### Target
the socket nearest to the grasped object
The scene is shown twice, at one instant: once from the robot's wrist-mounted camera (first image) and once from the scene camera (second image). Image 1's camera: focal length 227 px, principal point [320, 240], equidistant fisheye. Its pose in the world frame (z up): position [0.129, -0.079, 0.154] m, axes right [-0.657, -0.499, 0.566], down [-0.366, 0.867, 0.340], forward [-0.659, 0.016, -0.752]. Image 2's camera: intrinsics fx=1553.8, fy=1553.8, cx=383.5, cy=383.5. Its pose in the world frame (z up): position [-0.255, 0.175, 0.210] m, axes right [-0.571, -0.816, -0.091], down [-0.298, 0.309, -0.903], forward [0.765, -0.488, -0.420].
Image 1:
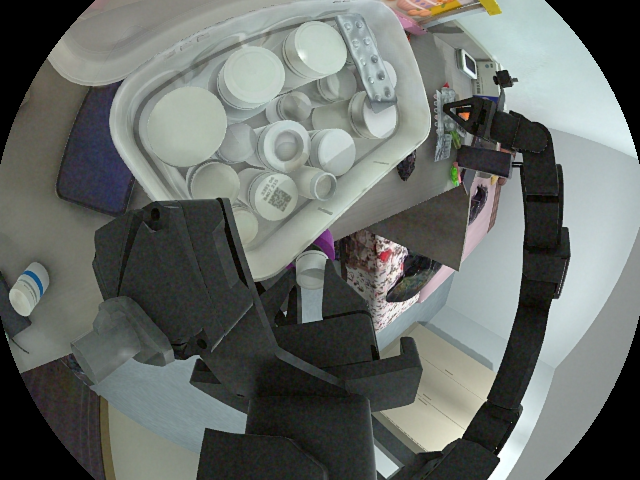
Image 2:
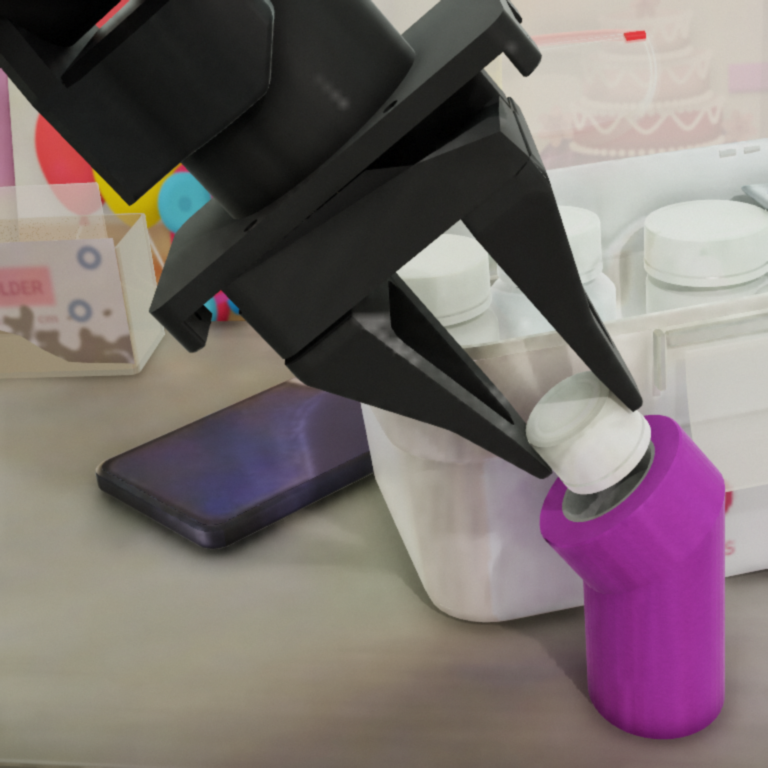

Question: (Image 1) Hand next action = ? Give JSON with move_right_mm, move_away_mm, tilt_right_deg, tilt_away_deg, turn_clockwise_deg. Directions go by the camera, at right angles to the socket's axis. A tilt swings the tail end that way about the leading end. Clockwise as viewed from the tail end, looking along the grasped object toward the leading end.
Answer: {"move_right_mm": -4.6, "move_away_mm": 0.2, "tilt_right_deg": -4, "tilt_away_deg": -5, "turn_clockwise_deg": 0}
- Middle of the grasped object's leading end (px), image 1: [312, 262]
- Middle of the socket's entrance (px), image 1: [306, 257]
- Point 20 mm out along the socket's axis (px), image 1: [305, 274]
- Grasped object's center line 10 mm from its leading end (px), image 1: [313, 271]
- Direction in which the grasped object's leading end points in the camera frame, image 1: [-0.07, -0.65, 0.76]
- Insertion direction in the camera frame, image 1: [-0.01, -0.58, 0.82]
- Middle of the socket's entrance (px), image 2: [607, 478]
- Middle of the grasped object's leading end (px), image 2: [606, 453]
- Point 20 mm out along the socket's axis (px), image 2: [559, 425]
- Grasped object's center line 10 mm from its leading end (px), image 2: [584, 428]
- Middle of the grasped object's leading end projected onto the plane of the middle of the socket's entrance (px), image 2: [622, 470]
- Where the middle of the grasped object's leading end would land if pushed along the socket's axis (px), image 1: [312, 257]
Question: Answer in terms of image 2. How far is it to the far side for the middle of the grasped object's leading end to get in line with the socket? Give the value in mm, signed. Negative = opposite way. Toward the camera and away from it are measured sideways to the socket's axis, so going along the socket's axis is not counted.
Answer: 2
